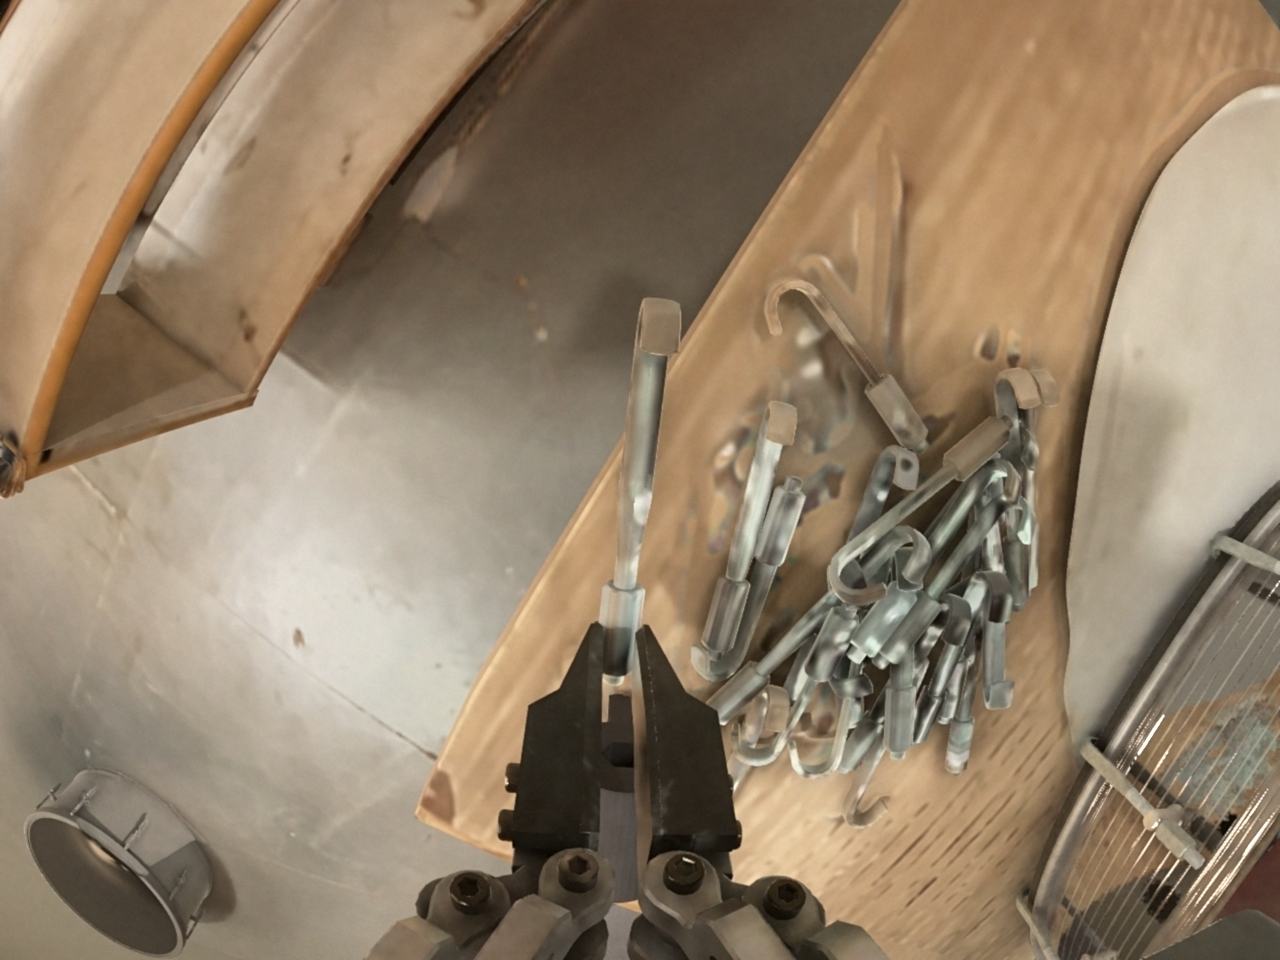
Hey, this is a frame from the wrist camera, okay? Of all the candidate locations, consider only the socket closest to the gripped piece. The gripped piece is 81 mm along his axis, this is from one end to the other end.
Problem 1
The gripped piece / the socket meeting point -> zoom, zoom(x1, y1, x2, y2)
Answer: zoom(460, 560, 790, 890)
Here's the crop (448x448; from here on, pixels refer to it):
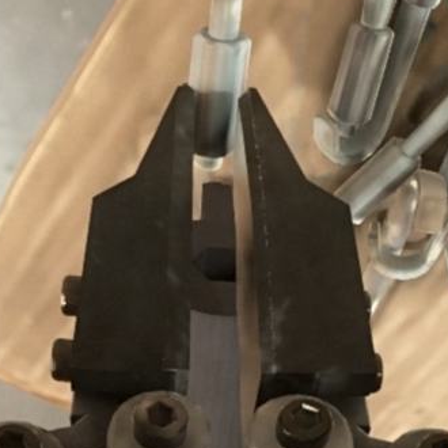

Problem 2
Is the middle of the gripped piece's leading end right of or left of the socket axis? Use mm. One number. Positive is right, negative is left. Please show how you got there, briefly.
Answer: Leading end at x=207, y=166, socket at x=223, y=264
Gap along the axis ≈ 25.4 mm
Pushed straight in, it lands at x=195, y=288
Its miss has a component of 25.5 px left
Scale that way ≈ 5.62 px/mm
Offset = 25.5 / 5.62 = 4.5 mm
So: -4.5

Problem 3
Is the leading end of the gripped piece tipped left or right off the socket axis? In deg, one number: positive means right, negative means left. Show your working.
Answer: Leading end at x=207, y=166
20 mm back along its center line: x=220, y=55
If it were straight, that would be at x=218, y=54
The difference has a component of 1.9 px right
At about 6.54 px/mm, that's 1.9 / 6.54 = 0.3 mm
Its tail end leans asin(0.3 / 20) = 1° that way, so its leading end points left
So: -1

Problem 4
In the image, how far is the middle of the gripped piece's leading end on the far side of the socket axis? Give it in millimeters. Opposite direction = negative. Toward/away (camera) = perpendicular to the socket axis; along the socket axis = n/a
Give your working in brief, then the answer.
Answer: Leading end at x=207, y=166, socket at x=223, y=264
Gap along the axis ≈ 25.4 mm
Pushed straight in, it lands at x=195, y=288
Its miss has a component of 26.9 px toward the camera
Scale that way ≈ 3.29 px/mm
Offset = 26.9 / 3.29 = 8.2 mm
So: -8.2

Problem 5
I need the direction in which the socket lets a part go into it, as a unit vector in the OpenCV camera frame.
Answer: [-0.10, 0.97, 0.21]

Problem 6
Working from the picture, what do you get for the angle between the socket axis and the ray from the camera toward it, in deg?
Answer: 54

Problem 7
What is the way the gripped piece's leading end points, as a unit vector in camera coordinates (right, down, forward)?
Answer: [-0.12, 0.97, 0.23]

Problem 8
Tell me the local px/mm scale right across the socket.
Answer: 5.5

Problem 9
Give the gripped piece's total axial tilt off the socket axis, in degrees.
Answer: 1
